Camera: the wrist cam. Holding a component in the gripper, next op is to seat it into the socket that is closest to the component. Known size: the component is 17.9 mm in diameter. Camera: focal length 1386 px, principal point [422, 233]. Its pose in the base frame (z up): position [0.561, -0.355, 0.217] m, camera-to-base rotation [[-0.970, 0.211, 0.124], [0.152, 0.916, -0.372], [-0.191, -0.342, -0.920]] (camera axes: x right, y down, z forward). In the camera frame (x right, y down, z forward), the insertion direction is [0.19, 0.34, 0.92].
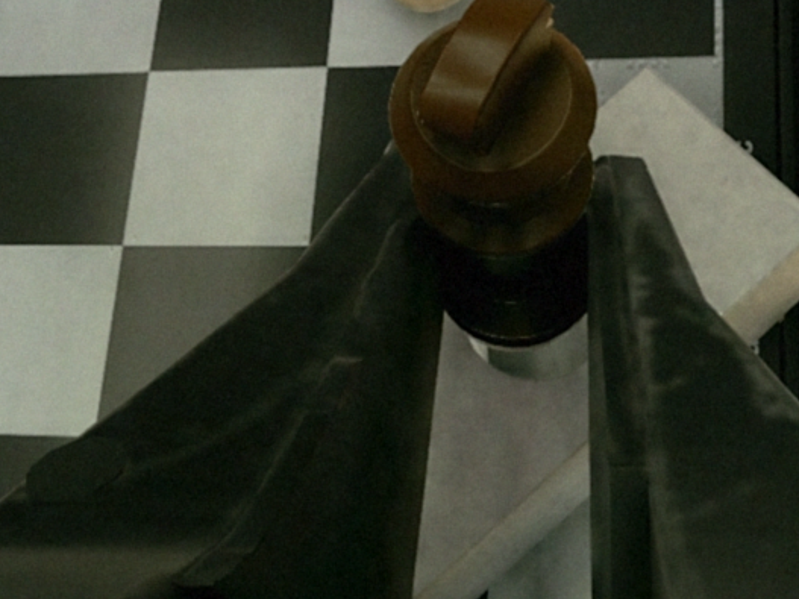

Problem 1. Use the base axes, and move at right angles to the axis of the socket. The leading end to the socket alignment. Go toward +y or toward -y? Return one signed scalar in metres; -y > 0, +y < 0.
+0.0052
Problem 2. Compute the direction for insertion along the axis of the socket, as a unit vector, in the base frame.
[0.00, 0.00, -1.00]
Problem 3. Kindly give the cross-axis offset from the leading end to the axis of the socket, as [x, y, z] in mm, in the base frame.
[0.0, -5.2, 0.0]
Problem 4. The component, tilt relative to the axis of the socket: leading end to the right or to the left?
left
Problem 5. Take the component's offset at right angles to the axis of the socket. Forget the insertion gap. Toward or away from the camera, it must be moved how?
Away from the camera
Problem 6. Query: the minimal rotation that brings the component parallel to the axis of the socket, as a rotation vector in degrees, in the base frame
[1, 5, 0]
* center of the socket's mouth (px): [537, 305]
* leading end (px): [517, 278]
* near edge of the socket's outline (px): [564, 374]
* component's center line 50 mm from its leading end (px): [487, 70]
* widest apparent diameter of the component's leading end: 159 px
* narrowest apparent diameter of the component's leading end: 149 px
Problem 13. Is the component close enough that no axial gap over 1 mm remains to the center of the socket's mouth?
no
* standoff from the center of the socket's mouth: 0.0269 m
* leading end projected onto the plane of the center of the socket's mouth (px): [544, 343]
